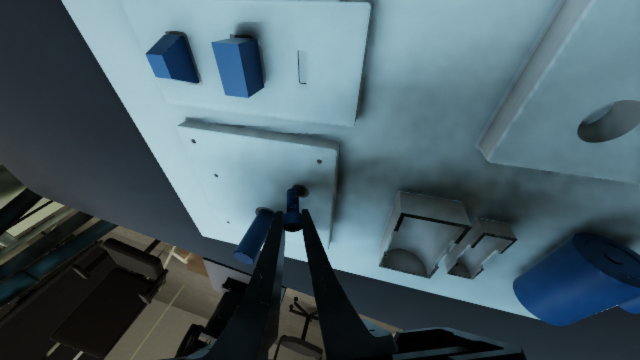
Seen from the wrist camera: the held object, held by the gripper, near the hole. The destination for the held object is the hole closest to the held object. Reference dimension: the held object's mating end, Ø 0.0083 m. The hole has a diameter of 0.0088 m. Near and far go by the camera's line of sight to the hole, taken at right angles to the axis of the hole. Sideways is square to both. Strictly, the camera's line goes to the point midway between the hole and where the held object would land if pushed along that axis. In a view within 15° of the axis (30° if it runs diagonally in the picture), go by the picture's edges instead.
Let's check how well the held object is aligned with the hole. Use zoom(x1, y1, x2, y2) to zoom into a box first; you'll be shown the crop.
zoom(250, 140, 350, 240)
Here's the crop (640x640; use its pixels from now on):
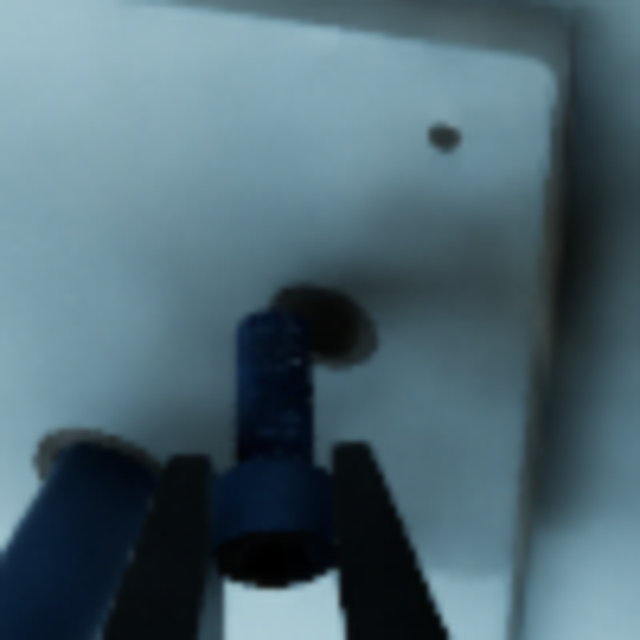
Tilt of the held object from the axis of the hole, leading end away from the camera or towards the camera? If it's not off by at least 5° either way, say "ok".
ok
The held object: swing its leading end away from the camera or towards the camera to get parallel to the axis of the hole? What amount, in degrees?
3° away
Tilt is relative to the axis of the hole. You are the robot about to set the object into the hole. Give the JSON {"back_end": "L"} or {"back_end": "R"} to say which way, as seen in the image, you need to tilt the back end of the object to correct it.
{"back_end": "L"}
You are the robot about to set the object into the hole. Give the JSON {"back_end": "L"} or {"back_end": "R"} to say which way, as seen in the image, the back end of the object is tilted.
{"back_end": "R"}
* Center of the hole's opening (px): (322, 328)
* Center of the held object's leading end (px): (273, 328)
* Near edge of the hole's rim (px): (334, 304)
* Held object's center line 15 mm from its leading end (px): (274, 444)
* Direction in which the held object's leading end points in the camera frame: [-0.09, -0.77, 0.63]
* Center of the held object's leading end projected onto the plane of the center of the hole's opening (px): (283, 308)
